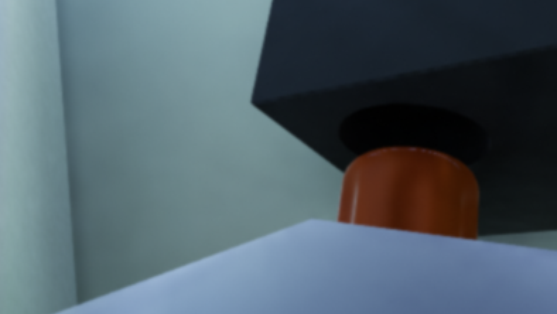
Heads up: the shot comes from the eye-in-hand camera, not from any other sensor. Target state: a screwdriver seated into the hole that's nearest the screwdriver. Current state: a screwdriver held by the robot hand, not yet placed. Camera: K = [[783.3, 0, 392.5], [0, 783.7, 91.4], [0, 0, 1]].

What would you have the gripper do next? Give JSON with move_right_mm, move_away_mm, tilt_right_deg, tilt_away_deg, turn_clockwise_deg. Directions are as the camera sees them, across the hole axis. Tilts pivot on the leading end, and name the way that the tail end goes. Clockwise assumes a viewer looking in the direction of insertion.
{"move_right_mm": -0.1, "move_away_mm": -0.5, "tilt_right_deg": -1, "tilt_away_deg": 0, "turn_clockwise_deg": 0}
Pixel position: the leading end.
[411, 168]
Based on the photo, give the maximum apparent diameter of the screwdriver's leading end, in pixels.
122 px
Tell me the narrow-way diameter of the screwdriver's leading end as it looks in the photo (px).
49 px
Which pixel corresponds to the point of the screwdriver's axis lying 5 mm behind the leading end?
[410, 189]
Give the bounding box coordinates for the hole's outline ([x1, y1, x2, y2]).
[338, 103, 490, 171]
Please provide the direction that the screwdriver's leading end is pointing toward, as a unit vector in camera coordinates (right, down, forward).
[0.09, -0.87, 0.49]
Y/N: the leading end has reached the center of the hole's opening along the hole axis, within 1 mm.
no
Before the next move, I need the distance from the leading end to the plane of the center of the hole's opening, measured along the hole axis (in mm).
6.9 mm
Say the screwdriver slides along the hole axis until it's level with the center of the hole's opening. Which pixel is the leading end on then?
[414, 141]
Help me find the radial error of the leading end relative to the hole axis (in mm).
0.5 mm
